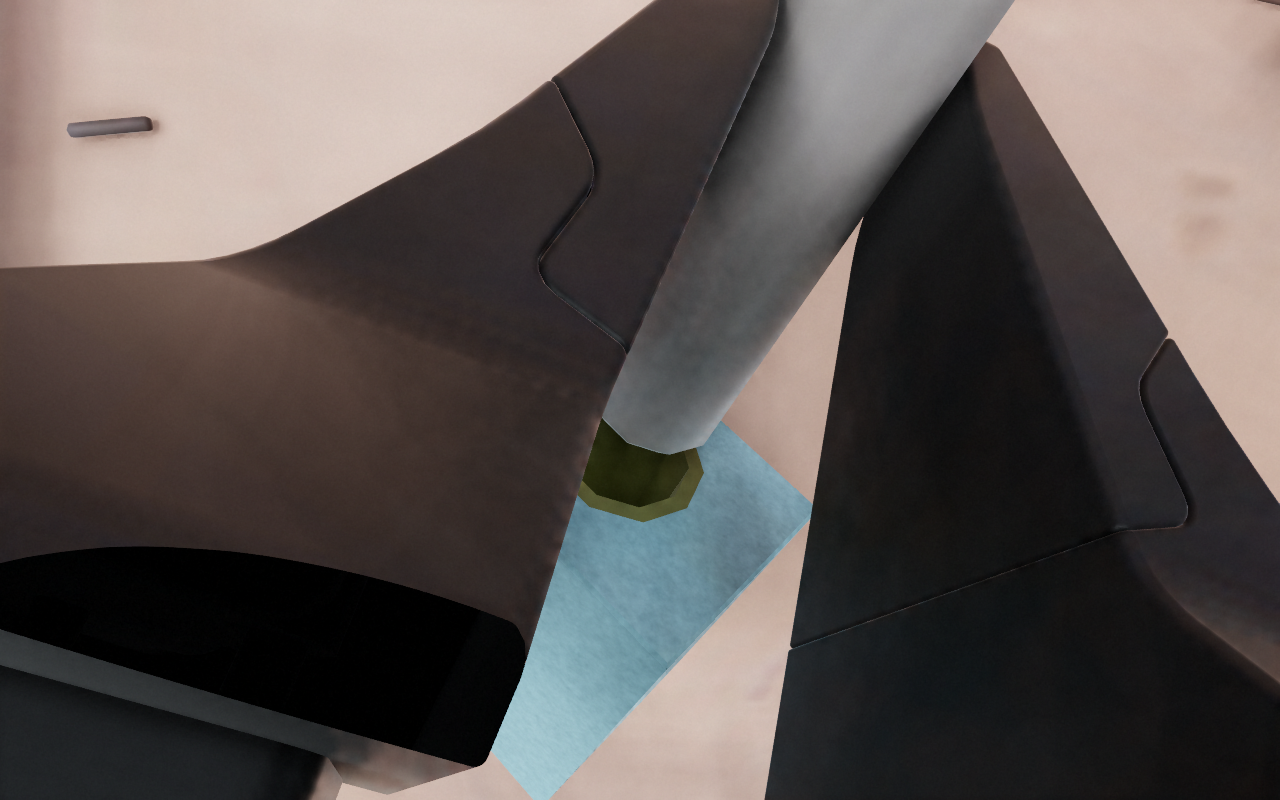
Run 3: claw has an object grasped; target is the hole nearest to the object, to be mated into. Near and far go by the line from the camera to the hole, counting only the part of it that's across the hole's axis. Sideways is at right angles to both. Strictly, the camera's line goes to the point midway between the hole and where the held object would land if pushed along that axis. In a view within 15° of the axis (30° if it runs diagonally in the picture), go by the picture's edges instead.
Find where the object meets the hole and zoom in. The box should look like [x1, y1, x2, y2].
[340, 0, 1020, 680]
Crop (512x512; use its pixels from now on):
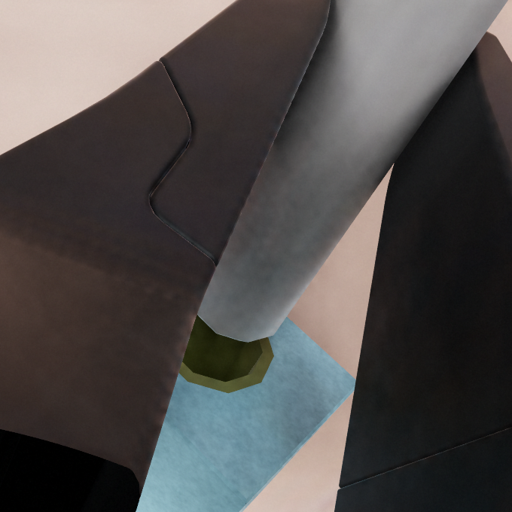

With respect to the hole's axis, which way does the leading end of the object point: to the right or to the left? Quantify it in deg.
left, 1 deg

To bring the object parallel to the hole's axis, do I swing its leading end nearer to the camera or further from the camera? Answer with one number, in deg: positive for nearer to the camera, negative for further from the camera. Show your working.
Leading end at (230, 309)
50 mm back along its center line: (391, 36)
If it were straight, that would be at (389, 32)
The difference has a component of 2.2 px nearer to the camera
At about 2.87 px/mm, that's 2.2 / 2.87 = 0.8 mm
Its tail end leans asin(0.8 / 50) = 1° that way, so its leading end points further from the camera
Answer: 1

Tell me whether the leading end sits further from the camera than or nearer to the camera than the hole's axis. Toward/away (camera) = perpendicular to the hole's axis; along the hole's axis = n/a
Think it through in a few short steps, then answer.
Leading end at (230, 309), hole at (214, 337)
Gap along the axis ≈ 5.0 mm
Pushed straight in, it lands at (220, 327)
Its miss has a component of 11.7 px further from the camera
Scale that way ≈ 4.22 px/mm
Offset = 11.7 / 4.22 = 2.8 mm
Answer: further
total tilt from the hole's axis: 1 deg
